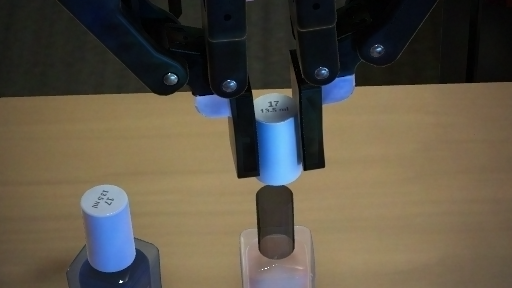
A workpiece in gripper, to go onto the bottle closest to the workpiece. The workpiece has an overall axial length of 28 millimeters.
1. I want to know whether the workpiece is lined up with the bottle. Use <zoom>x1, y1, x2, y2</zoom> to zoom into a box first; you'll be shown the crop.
<zoom>200, 60, 370, 230</zoom>
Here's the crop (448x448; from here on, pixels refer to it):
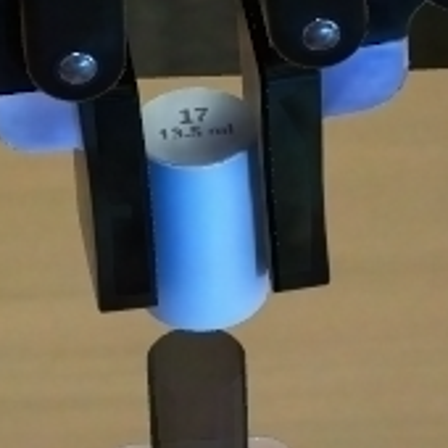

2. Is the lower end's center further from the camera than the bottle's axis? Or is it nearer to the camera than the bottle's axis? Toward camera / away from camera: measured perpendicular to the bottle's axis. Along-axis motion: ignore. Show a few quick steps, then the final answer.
Lower end at (203, 288), bottle at (196, 359)
Gap along the axis ≈ 9.0 mm
Pushed straight on, it lands at (205, 338)
Its miss has a component of 20.6 px further from the camera
Scale that way ≈ 5.18 px/mm
Offset = 20.6 / 5.18 = 4.0 mm
Final answer: Further

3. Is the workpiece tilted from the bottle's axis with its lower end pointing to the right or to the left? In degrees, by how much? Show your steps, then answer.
Lower end at (203, 288)
20 mm back along its center line: (197, 171)
If it were straight, that would be at (198, 173)
The difference has a component of 1.2 px to the left
At about 7.8 px/mm, that's 1.2 / 7.8 = 0.2 mm
Its top leans asin(0.2 / 20) = 1° that way, so its lower end points to the right
Final answer: Right, 1 degree

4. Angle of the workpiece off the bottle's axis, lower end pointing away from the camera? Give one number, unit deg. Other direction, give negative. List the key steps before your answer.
If it were straight, the workpiece would be seen about 48° from end-on
It's seen about 49° from end-on
Its top leans 49 - 48 = 1° further from the camera, so its lower end points nearer to the camera
Final answer: -1

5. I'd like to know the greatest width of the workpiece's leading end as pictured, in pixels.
131 px

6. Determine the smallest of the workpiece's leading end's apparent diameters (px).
86 px

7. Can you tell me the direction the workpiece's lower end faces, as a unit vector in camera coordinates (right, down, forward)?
[0.05, 0.76, 0.65]
